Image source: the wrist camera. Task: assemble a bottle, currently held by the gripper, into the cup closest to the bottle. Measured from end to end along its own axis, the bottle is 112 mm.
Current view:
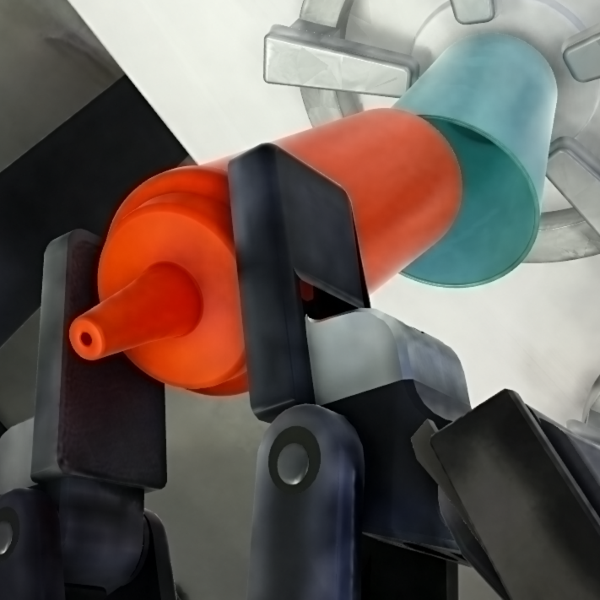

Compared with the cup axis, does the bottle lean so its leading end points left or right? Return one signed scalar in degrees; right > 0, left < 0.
10

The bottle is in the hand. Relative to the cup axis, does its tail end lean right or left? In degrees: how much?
left, 10°

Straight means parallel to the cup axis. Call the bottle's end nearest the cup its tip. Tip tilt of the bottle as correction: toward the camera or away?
As correction, the tip should be tilted 17° toward the camera.

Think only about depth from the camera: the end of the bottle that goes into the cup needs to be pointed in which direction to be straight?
Toward the camera

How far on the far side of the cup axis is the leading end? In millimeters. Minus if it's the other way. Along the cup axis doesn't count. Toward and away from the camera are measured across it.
-5.9

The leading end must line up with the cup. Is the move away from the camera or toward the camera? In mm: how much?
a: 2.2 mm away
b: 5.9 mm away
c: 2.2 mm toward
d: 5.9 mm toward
b

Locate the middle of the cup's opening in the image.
(434, 205)

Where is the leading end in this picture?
(388, 182)

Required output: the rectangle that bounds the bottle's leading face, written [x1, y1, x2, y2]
[319, 107, 463, 255]

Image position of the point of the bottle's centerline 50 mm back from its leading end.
(298, 230)

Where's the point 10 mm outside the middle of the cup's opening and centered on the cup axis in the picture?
(423, 227)

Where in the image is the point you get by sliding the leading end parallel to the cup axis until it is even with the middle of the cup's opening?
(399, 164)
